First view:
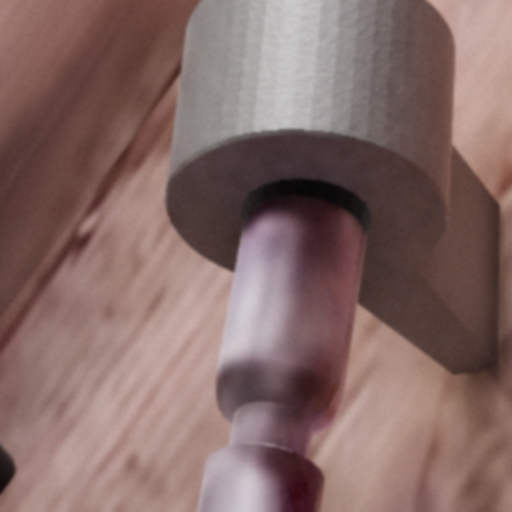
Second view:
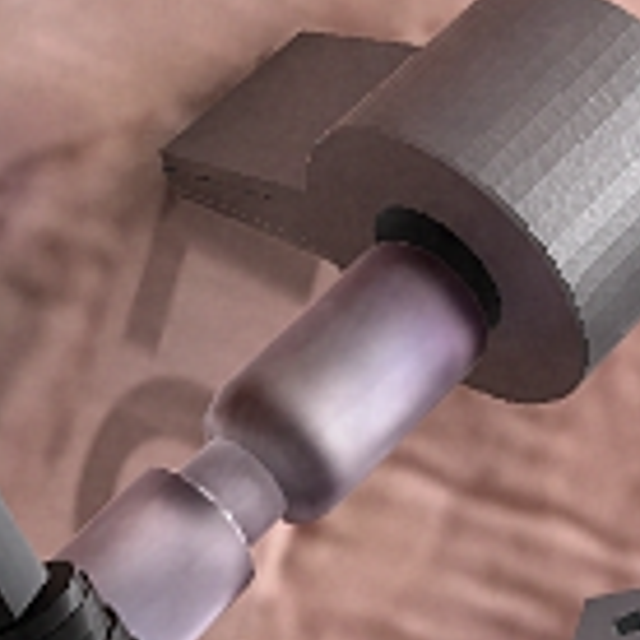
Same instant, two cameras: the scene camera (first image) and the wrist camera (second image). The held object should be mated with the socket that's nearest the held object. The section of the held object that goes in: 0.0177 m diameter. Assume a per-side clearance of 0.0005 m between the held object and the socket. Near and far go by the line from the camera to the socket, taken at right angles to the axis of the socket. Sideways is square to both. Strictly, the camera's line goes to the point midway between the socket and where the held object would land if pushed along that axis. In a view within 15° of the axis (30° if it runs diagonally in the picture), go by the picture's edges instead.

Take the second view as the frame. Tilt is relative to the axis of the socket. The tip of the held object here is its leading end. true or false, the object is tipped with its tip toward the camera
false
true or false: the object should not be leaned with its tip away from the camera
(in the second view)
true
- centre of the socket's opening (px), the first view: (306, 215)
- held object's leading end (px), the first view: (305, 229)
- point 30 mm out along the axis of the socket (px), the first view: (290, 397)
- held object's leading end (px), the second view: (429, 300)
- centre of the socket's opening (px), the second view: (436, 270)
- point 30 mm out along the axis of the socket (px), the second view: (262, 439)
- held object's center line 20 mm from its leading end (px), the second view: (317, 408)
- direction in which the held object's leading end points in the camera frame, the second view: [0.70, -0.57, 0.44]
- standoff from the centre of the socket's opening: 3.5 mm
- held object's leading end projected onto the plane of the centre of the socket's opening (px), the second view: (448, 281)
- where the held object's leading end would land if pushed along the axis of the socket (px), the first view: (307, 208)
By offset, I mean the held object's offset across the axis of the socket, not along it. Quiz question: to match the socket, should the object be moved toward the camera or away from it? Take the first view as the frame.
Away from it
